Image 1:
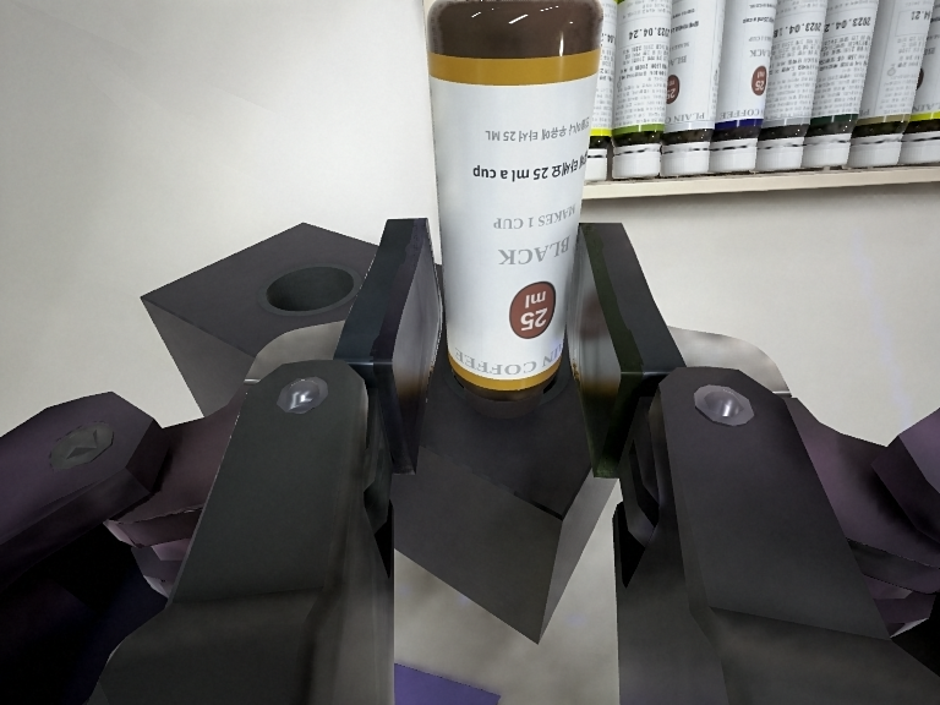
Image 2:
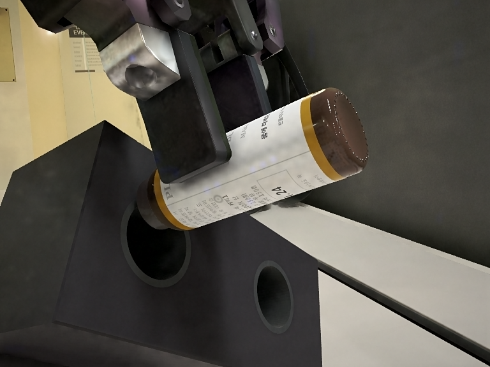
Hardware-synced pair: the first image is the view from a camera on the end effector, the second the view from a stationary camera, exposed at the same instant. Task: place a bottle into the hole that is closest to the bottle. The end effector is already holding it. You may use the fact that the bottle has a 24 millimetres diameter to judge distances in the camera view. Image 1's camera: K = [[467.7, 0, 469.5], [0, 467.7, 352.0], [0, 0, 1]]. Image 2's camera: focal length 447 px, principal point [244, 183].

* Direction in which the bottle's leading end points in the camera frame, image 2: [-0.80, 0.30, 0.52]
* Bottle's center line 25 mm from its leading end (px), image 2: [213, 181]
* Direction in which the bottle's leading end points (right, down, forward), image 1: [0.03, 0.77, 0.64]

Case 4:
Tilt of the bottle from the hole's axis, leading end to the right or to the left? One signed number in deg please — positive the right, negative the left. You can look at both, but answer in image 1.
1
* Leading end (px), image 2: [157, 203]

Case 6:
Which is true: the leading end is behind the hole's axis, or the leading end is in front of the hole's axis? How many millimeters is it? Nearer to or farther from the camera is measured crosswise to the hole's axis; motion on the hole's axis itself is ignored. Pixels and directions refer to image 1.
In front, 11.9 mm

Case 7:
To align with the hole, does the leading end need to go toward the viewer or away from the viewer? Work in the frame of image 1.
Away
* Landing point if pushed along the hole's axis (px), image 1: [502, 397]
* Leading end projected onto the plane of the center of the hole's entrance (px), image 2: [151, 205]
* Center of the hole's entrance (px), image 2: [158, 239]
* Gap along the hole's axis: 2.7 mm
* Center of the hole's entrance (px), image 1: [505, 364]

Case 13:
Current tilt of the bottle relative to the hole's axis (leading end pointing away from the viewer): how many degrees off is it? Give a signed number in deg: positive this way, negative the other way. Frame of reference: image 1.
1
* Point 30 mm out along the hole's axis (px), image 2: [227, 218]
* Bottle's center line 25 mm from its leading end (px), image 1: [505, 297]
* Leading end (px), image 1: [503, 389]

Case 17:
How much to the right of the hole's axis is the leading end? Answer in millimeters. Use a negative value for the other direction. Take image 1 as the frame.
-0.3
